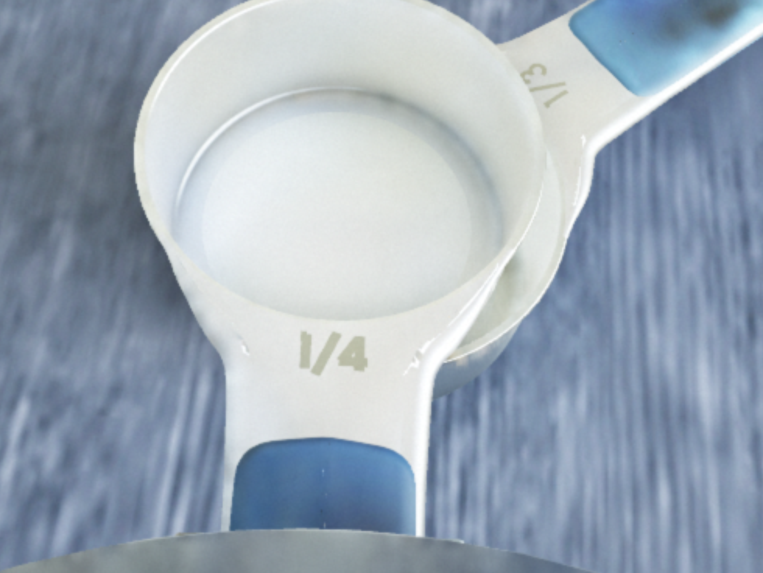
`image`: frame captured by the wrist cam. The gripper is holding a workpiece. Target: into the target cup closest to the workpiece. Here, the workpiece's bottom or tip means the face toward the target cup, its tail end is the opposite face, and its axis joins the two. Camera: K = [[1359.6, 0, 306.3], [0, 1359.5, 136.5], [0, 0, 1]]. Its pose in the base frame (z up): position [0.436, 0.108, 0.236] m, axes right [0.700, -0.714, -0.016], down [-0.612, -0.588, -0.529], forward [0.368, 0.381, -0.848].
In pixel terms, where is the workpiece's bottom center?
(336, 225)

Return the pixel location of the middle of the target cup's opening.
(379, 193)

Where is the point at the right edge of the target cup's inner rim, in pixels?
(561, 200)

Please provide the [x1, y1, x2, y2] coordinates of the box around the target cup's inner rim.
[201, 48, 561, 361]

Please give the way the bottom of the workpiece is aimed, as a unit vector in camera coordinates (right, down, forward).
[0.00, 0.55, 0.84]

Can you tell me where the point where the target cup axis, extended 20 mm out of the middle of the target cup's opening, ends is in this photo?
(383, 132)

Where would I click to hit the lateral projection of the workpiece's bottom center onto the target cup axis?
(381, 160)

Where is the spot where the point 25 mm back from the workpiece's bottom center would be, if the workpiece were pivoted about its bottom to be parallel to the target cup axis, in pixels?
(336, 144)

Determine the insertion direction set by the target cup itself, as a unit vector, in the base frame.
[0.00, 0.00, -1.00]

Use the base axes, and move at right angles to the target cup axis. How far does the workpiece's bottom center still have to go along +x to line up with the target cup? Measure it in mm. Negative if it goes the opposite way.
14.2

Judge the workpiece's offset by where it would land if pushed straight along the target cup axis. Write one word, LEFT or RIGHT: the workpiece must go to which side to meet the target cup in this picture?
RIGHT

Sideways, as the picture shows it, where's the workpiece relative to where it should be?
Too far left

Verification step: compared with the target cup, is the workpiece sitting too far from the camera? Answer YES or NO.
NO

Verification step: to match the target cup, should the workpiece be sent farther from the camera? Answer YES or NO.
YES

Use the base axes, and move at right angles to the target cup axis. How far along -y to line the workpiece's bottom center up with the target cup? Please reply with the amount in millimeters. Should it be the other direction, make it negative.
-3.1

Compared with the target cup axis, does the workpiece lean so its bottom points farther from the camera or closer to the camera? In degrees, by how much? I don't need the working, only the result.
Closer, 1.3°

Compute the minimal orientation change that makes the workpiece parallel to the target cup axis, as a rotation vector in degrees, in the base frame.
[0, -2, 0]
